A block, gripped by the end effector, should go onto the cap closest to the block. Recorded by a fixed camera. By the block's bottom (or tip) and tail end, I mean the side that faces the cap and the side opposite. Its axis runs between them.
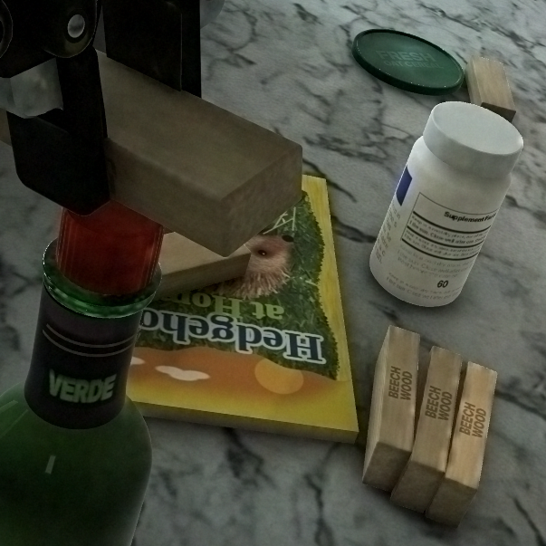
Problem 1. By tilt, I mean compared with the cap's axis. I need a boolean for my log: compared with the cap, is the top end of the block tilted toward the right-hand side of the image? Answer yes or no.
no
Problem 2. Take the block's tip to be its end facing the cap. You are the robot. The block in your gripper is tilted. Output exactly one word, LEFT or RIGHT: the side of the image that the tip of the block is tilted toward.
RIGHT
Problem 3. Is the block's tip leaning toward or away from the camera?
It's leaning away from the camera.
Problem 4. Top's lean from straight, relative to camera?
3° toward the camera.
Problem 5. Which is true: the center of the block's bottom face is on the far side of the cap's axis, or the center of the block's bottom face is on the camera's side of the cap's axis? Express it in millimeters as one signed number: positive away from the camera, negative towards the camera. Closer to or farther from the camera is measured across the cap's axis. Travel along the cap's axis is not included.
-0.2
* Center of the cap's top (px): [116, 205]
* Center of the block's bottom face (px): [126, 162]
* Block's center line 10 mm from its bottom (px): [124, 124]
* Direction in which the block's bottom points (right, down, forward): [-0.08, 0.77, 0.64]
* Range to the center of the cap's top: 23.9 cm
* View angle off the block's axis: 54°
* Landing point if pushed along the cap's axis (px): [117, 206]
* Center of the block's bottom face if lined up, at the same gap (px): [125, 161]
